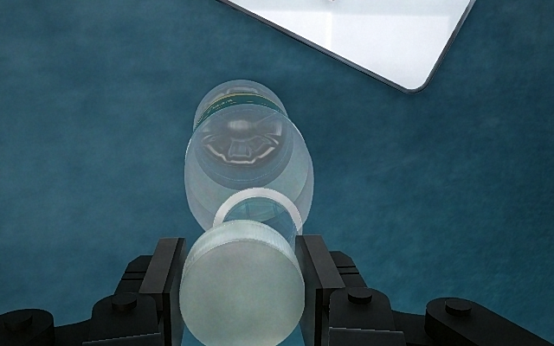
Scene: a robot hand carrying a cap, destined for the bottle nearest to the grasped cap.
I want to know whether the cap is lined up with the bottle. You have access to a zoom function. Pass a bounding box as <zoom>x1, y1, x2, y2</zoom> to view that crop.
<zoom>140, 106, 380, 346</zoom>
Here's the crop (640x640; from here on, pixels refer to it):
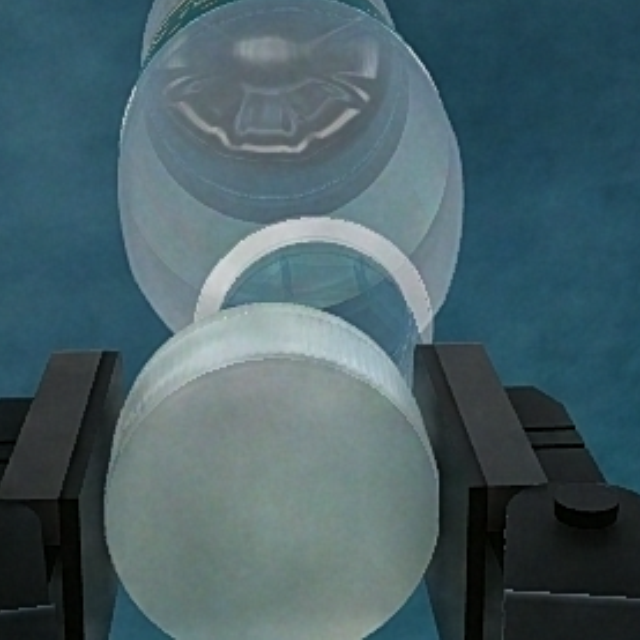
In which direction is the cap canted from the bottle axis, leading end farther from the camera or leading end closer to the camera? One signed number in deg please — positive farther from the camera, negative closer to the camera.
2.2
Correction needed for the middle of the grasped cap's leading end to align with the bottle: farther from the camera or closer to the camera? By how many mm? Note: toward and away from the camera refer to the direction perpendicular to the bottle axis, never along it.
farther, 4.5 mm
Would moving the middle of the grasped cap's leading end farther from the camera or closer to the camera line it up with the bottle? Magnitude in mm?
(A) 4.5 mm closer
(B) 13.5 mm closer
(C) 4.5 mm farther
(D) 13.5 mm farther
C
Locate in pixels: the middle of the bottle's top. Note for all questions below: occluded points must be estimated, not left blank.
(321, 385)
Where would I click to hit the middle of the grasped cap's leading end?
(269, 444)
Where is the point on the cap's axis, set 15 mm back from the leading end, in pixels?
(273, 509)
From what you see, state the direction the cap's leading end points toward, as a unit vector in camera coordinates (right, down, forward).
[-0.09, -0.23, 0.97]
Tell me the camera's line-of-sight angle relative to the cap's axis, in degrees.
23.2°
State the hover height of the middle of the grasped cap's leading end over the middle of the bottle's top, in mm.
24.0 mm
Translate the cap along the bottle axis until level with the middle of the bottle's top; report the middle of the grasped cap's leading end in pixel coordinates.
(264, 355)
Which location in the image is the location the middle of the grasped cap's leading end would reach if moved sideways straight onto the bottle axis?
(335, 477)
